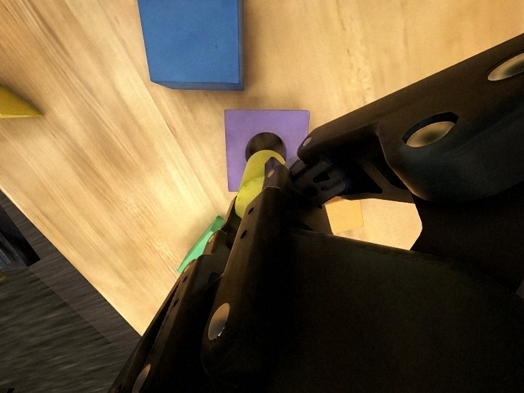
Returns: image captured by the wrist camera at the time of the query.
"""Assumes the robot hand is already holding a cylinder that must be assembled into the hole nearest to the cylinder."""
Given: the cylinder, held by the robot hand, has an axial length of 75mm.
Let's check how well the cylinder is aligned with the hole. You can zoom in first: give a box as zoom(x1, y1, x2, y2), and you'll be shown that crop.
zoom(200, 100, 340, 240)
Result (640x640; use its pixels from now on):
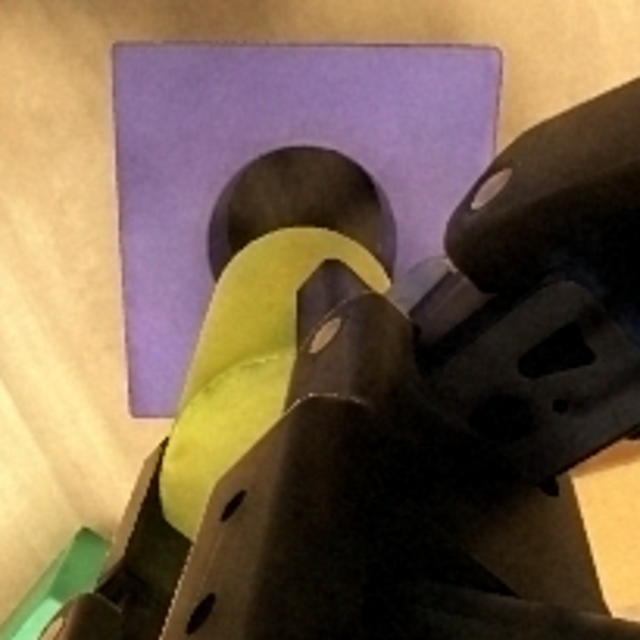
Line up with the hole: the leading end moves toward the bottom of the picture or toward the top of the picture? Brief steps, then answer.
Leading end at (303, 320), hole at (302, 246)
Gap along the axis ≈ 5.6 mm
Pushed straight in, it lands at (303, 314)
Its miss has a component of 68.0 px toward the bottom of the picture
Scale that way ≈ 4.81 px/mm
Offset = 68.0 / 4.81 = 14.1 mm
Answer: up
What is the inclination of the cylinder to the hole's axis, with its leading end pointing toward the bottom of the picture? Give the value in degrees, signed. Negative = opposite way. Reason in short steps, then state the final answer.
Leading end at (303, 320)
10 mm back along its center line: (303, 335)
If it were straight, that would be at (303, 332)
The difference has a component of 3.3 px toward the bottom of the picture
At about 5.04 px/mm, that's 3.3 / 5.04 = 0.7 mm
Its back end leans asin(0.7 / 10) = 4° that way, so its leading end points toward the top of the picture
Answer: -4
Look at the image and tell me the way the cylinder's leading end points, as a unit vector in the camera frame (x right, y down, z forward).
[0.02, -0.42, 0.91]
